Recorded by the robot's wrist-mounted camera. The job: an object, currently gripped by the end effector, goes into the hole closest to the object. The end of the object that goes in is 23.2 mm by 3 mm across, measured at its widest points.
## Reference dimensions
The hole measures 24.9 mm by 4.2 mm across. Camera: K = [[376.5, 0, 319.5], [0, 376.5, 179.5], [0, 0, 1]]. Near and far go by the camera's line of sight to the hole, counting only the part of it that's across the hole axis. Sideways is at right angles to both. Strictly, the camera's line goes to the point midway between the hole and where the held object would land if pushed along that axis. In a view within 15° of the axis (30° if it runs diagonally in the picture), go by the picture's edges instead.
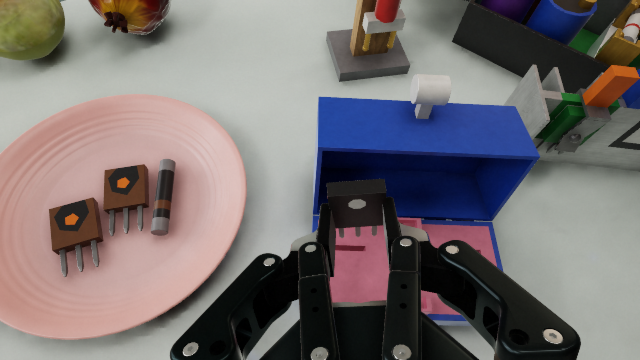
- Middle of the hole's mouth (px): [348, 248]
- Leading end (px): [358, 236]
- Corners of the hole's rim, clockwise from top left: [330, 244], [365, 245], [365, 251], [330, 250]
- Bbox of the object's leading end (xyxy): [340, 234, 375, 238]
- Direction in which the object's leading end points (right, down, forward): [0.10, 0.59, 0.80]
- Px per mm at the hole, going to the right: 1.4
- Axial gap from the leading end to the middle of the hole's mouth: 3.45 cm
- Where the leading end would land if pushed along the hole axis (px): [351, 253]
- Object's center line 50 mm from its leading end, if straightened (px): [372, 201]
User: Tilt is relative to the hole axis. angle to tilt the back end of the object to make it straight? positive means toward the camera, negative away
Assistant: +3.0°
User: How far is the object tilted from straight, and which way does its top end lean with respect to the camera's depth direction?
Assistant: 3.0 degrees, top end away from the camera
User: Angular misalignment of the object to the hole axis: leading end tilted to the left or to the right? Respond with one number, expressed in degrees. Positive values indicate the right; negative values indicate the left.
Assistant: 10.8
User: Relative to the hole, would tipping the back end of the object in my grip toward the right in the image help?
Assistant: Yes
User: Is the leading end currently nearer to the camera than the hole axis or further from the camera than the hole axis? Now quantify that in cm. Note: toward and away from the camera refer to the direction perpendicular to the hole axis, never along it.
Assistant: Nearer, 0.32 cm
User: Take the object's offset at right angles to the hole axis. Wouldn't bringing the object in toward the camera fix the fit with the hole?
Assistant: No
